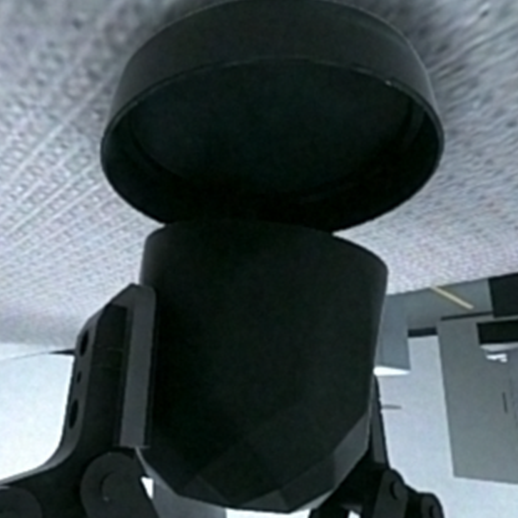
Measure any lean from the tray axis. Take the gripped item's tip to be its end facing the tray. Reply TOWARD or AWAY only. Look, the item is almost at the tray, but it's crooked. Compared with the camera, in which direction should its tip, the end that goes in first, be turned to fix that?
AWAY
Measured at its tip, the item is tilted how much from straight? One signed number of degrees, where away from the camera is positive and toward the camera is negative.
-2°
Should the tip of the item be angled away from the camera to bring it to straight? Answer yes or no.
yes
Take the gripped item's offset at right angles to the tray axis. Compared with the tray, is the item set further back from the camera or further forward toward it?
Further back
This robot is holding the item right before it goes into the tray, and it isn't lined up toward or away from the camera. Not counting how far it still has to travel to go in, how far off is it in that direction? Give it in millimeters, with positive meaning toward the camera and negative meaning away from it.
-30.8 mm
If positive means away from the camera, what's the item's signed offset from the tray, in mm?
+30.8 mm
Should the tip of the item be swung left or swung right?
It should be swung left.
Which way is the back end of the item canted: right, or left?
It's canted left.
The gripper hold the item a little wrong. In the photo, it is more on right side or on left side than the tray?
Left side
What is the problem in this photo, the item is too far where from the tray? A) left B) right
A
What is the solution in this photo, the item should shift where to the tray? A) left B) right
B
